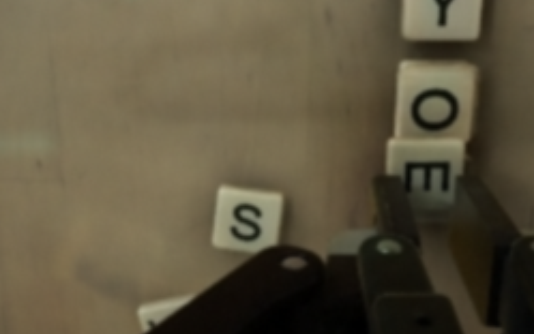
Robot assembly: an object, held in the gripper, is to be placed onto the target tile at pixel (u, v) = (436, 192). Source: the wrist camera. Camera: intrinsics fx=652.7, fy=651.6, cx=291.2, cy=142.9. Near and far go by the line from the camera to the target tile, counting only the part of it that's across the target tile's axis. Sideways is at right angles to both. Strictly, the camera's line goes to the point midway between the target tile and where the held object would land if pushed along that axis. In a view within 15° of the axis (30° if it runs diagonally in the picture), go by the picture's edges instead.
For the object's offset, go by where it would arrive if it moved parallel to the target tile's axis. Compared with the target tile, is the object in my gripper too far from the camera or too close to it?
It's too close to the camera.
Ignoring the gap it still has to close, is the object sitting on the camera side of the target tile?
Yes
